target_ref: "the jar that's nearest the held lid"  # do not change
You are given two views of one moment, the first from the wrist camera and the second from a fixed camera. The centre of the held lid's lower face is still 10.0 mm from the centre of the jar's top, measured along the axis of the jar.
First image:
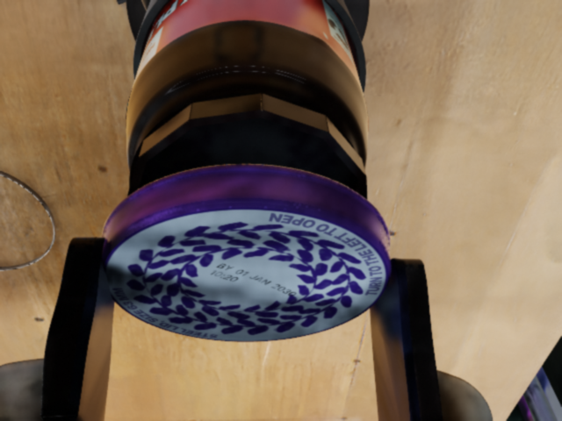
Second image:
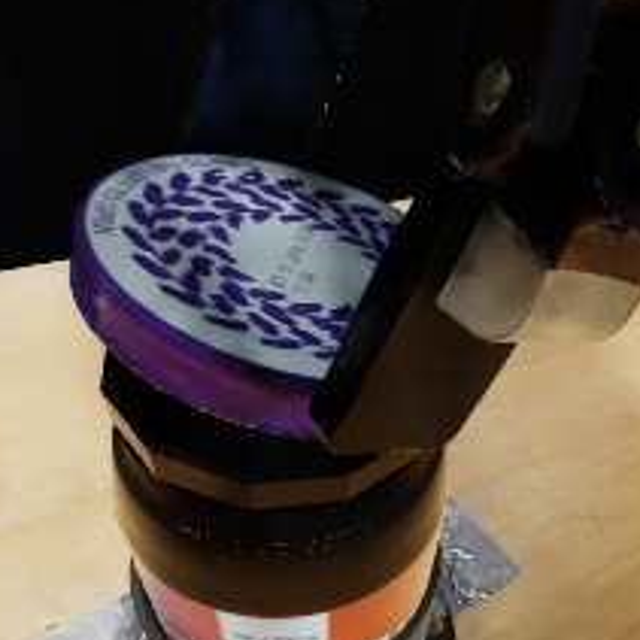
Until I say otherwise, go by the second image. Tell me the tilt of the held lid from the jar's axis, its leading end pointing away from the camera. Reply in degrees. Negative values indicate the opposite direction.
-5.4

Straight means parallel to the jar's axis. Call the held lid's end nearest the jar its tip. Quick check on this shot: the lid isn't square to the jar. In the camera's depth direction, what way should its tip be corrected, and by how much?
Away from the camera, 5.4°
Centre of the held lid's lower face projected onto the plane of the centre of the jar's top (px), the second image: (299, 346)
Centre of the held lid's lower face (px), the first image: (248, 253)
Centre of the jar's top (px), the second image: (283, 350)
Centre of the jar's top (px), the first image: (249, 216)
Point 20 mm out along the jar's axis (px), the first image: (248, 276)

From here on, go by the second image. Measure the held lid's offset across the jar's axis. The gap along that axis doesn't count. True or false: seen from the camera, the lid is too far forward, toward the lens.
False

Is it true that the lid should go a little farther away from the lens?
No
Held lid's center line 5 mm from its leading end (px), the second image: (303, 276)
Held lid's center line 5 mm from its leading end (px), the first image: (247, 272)
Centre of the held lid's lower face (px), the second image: (297, 302)
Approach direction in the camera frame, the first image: [-0.04, -0.65, 0.76]

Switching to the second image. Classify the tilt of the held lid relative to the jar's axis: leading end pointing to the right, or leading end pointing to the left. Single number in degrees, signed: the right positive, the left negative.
-12.8
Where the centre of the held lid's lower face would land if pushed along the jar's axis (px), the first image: (248, 225)
